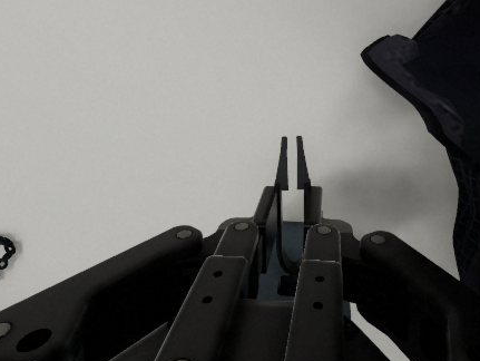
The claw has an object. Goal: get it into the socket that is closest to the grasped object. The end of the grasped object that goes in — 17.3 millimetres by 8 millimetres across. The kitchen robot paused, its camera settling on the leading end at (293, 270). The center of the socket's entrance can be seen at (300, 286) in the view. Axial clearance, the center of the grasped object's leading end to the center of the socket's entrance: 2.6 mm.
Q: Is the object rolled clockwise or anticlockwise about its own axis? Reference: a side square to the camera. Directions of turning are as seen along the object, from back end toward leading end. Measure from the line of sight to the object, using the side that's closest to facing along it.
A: Clockwise
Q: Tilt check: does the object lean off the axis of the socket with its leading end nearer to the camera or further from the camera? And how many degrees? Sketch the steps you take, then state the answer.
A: Leading end at (293, 270)
50 mm back along its center line: (292, 188)
If it were straight, that would be at (295, 184)
The difference has a component of 3.4 px nearer to the camera
At about 1.02 px/mm, that's 3.4 / 1.02 = 3.3 mm
Its back end leans asin(3.3 / 50) = 4° that way, so its leading end points further from the camera
Final answer: Further, 4°
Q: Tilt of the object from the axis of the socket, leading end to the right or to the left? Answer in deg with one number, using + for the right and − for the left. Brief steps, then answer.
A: Leading end at (293, 270)
50 mm back along its center line: (292, 188)
If it were straight, that would be at (295, 184)
The difference has a component of 2.9 px to the left
At about 2.07 px/mm, that's 2.9 / 2.07 = 1.4 mm
Its back end leans asin(1.4 / 50) = 2° that way, so its leading end points to the right
Final answer: 2
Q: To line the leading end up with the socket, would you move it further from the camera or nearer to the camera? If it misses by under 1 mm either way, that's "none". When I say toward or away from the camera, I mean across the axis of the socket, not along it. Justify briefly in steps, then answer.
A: Leading end at (293, 270), socket at (300, 286)
Gap along the axis ≈ 2.6 mm
Pushed straight in, it lands at (293, 274)
Its miss has a component of 11.1 px further from the camera
Scale that way ≈ 1.49 px/mm
Offset = 11.1 / 1.49 = 7.4 mm
Final answer: Nearer
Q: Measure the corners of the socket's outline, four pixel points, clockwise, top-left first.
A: (279, 275), (322, 277), (322, 298), (276, 295)
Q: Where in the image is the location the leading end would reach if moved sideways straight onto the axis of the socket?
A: (300, 281)
